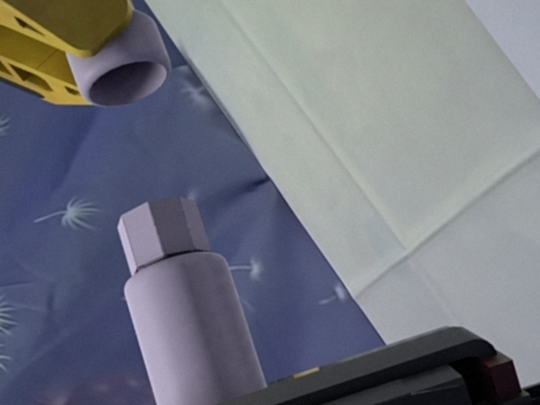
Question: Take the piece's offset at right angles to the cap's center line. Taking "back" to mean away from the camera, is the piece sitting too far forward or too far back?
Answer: too far forward
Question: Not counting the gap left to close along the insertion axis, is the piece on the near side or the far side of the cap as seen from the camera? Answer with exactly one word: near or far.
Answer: near
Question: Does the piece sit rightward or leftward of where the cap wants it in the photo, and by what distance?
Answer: Leftward, 4.1 mm
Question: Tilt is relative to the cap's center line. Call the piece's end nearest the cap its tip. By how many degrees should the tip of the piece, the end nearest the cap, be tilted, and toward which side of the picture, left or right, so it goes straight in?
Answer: 3° to the left
